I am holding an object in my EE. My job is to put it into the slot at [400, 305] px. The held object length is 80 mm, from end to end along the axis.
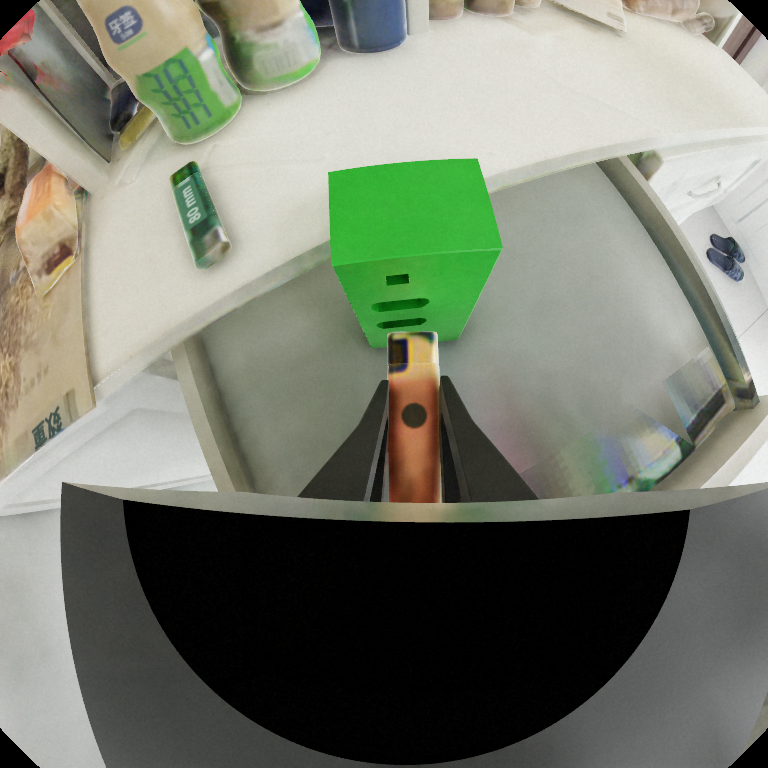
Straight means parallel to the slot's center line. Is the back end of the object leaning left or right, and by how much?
Left, 4.8°

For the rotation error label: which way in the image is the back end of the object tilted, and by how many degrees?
Left, 4.8°

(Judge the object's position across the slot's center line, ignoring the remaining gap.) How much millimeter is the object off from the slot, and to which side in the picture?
3.9 mm to the right

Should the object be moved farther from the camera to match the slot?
No

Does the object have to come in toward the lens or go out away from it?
in
